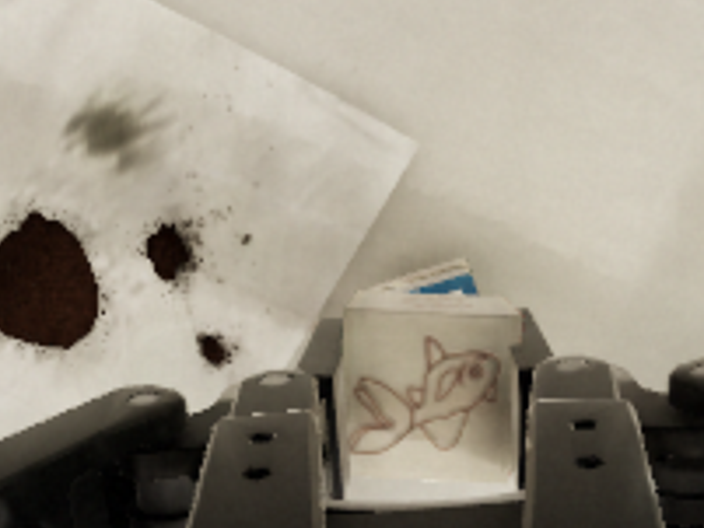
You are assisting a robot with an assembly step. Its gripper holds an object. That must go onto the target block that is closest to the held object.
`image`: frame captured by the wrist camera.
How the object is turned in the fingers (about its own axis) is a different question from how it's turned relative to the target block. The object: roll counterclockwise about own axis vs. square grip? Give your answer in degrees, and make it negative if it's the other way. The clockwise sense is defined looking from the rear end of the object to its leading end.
-6
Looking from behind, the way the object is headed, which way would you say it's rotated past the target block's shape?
Clockwise.
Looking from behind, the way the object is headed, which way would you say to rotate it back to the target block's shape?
Counterclockwise.
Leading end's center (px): [427, 364]
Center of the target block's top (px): [427, 351]
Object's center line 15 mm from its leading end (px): [428, 380]
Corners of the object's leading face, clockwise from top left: [358, 289], [505, 296], [494, 437], [352, 430]
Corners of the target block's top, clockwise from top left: [346, 309], [472, 271], [508, 392], [383, 429]
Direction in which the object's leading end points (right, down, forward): [0.13, -0.08, 0.99]
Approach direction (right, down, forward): [0.13, -0.05, 0.99]
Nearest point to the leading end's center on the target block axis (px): [428, 365]
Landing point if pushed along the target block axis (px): [427, 351]
